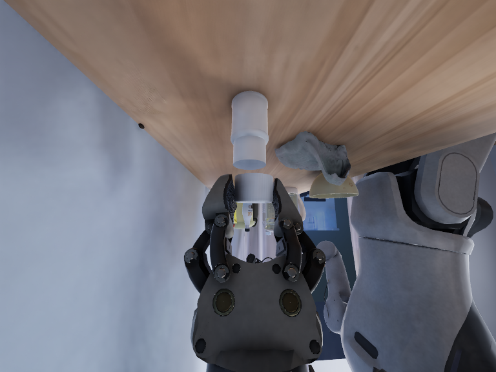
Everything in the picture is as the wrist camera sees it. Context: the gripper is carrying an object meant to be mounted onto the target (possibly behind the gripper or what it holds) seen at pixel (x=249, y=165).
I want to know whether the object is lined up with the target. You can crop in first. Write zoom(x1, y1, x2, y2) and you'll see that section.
zoom(200, 100, 300, 200)
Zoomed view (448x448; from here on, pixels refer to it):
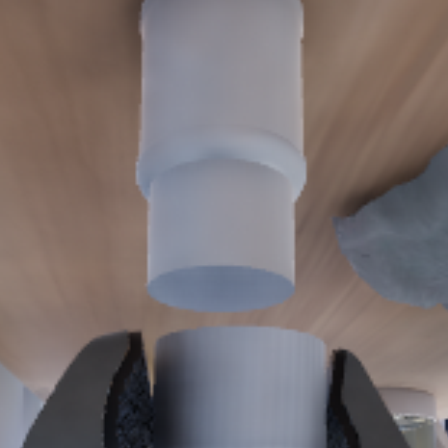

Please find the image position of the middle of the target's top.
(220, 291)

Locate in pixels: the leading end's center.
(239, 346)

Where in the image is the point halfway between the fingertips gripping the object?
(237, 350)

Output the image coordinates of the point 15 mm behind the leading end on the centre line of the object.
(238, 415)

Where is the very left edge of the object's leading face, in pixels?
(155, 345)

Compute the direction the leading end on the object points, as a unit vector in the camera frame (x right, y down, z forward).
[0.02, -0.99, 0.16]

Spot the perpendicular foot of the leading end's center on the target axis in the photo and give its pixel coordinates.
(220, 344)

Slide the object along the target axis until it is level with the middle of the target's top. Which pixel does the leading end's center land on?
(239, 293)

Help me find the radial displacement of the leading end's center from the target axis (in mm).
4.4 mm

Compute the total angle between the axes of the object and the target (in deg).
1 degree
